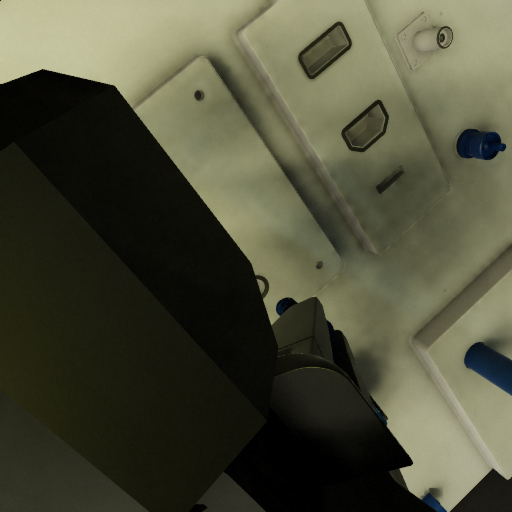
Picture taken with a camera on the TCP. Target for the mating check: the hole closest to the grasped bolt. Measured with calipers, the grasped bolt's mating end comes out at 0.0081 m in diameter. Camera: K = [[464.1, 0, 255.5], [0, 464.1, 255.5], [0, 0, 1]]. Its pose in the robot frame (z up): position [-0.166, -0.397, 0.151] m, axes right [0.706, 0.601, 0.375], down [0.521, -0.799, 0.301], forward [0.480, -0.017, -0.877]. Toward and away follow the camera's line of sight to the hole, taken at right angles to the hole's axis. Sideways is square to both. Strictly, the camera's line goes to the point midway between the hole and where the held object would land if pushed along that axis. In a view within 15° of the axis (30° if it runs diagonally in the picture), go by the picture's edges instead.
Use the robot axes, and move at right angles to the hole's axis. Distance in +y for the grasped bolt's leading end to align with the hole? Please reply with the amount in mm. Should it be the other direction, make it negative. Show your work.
Move down in the image ≈ 3.0 mm, along [-0.13, -0.99, 0.00]
Move away from the camera ≈ 2.4 mm, along [0.99, -0.13, 0.00]
y: 3.0 × -0.99 + 2.4 × -0.13 = -3.3 mm
Final answer: -3.3

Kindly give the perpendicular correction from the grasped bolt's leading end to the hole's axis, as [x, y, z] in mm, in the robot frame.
[2.0, -3.3, 0.0]

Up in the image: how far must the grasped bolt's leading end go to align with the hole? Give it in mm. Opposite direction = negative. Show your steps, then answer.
Leading end at x=285, y=306, hole at x=255, y=288
Gap along the axis ≈ 28.5 mm
Pushed straight in, it lands at x=257, y=280
Its miss has a component of 7.0 px up in the image
Scale that way ≈ 2.32 px/mm
Offset = 7.0 / 2.32 = 3.0 mm
Final answer: -3.0

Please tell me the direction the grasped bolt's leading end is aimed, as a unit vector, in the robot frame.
[0.11, 0.00, -0.99]
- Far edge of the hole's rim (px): x=262, y=294
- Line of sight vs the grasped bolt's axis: 29°
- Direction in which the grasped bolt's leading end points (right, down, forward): [-0.30, -0.24, 0.92]
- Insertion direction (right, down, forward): [-0.37, -0.30, 0.88]
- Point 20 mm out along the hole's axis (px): x=274, y=307
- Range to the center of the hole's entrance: 20.2 cm
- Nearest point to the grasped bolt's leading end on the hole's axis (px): x=283, y=316
